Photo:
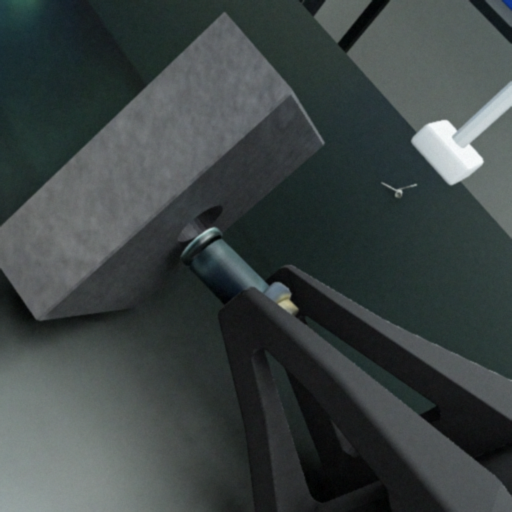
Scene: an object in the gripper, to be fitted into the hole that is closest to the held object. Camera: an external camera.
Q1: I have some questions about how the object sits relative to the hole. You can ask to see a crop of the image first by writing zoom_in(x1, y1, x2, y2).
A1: zoom_in(110, 160, 260, 310)
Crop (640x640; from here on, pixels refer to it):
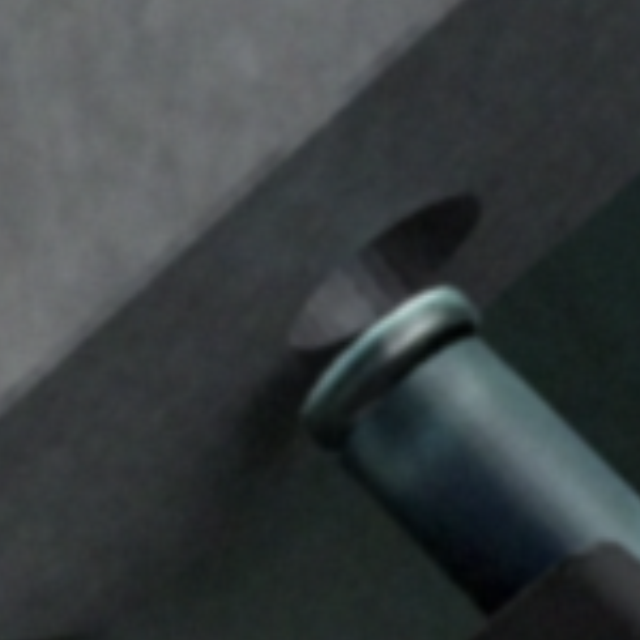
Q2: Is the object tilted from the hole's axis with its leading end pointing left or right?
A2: left
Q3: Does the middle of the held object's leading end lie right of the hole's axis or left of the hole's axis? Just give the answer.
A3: left
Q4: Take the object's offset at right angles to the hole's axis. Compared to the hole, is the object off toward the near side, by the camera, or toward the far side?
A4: Toward the far side, 3 mm.
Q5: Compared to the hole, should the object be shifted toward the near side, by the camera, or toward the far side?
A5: Toward the near side, 3 mm.
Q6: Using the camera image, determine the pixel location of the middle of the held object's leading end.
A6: (377, 357)
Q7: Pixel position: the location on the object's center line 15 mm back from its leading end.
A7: (523, 516)
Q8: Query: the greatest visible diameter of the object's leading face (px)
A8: 209 px
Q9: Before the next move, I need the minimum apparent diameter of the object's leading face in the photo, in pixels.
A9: 55 px
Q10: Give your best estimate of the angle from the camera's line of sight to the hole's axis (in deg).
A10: 74°
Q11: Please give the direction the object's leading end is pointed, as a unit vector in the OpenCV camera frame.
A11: [-0.67, -0.72, 0.18]
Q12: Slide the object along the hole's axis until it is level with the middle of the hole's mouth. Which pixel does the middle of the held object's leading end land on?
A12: (347, 318)
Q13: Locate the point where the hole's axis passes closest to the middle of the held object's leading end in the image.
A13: (418, 312)
